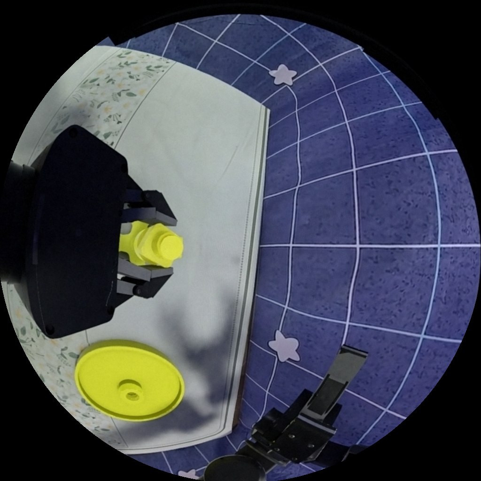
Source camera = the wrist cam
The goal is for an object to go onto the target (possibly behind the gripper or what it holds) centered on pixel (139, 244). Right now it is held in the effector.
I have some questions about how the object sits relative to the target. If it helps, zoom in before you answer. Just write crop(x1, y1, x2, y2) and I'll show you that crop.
crop(100, 180, 200, 280)
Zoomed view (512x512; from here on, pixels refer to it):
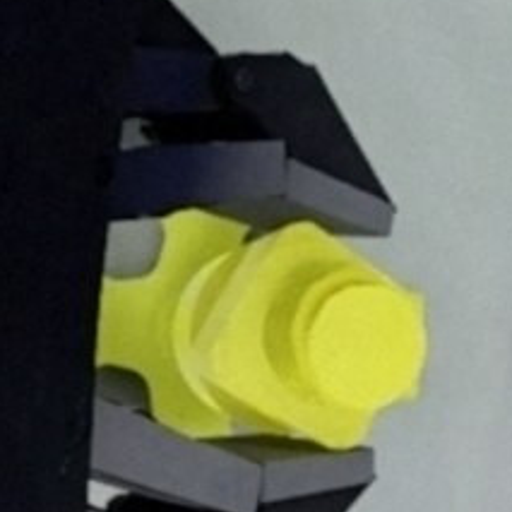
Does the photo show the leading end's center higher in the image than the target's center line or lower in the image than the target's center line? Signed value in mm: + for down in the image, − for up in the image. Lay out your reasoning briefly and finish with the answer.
Leading end at [253, 334], target at [203, 331]
Gap along the axis ≈ 2.4 mm
Pushed straight on, it lands at [252, 334]
Its miss has a component of 2.6 px down in the image
Scale that way ≈ 4.1 px/mm
Offset = 2.6 / 4.1 = 0.6 mm
=> 0.6
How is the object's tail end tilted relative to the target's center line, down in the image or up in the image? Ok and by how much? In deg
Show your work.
Leading end at [253, 334]
50 mm back along its center line: [303, 336]
If it were straight, that would be at [277, 334]
The difference has a component of 1.4 px down in the image
At about 5.26 px/mm, that's 1.4 / 5.26 = 0.3 mm
Its tail end leans asin(0.3 / 50) = 0° that way
=> 0°
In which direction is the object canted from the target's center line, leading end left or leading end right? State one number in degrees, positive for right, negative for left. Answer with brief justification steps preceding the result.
Leading end at [253, 334]
50 mm back along its center line: [303, 336]
If it were straight, that would be at [277, 334]
The difference has a component of 26.1 px right
At about 5.0 px/mm, that's 26.1 / 5.0 = 5.2 mm
Its tail end leans asin(5.2 / 50) = 6° that way, so its leading end points left
=> -6
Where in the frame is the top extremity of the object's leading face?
[255, 250]
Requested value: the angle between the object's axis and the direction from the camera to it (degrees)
11°
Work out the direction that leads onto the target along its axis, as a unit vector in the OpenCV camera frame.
[-0.59, 0.02, 0.80]
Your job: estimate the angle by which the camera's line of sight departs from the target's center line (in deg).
2°
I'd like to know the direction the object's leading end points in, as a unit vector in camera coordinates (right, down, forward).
[-0.68, 0.02, 0.74]
